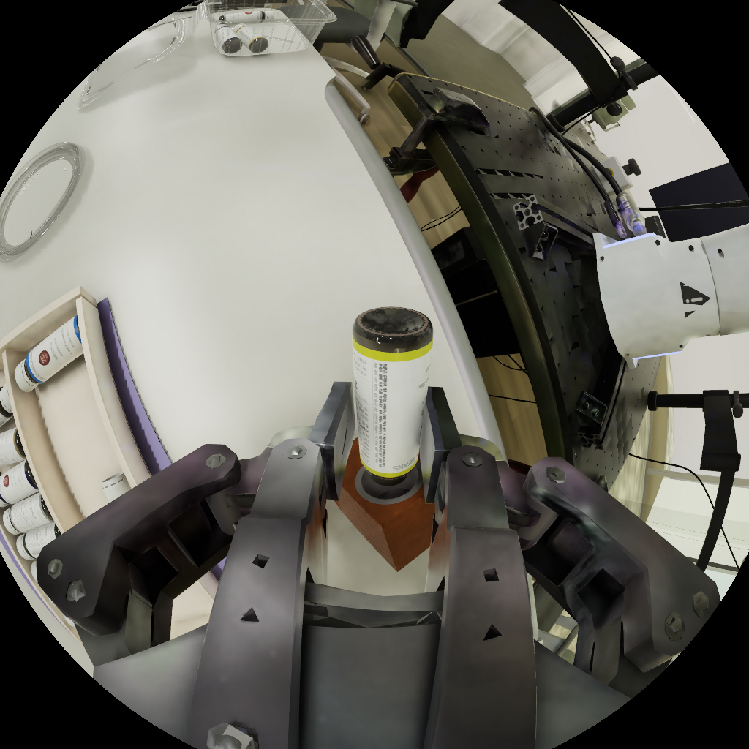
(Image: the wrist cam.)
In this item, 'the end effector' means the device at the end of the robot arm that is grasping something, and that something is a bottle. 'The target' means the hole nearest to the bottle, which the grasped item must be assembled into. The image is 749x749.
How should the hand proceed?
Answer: Swing the bottle's back end 9° to the left and 10° away from the viewer, pivoting on its leading end. Then guide it straight in.

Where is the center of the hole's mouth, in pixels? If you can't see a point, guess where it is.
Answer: (389, 476)

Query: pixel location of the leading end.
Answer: (388, 469)

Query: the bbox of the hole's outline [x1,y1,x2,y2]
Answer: [361, 457, 418, 499]

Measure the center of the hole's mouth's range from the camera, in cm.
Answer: 13.3 cm

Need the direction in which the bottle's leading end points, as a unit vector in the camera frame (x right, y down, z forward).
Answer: [0.01, 0.82, 0.57]

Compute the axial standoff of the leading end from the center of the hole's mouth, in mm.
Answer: 5.4 mm

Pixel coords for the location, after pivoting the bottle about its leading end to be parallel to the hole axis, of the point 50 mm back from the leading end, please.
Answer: (365, 367)

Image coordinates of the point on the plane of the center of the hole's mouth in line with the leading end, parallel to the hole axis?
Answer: (390, 477)

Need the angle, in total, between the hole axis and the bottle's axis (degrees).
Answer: 13°
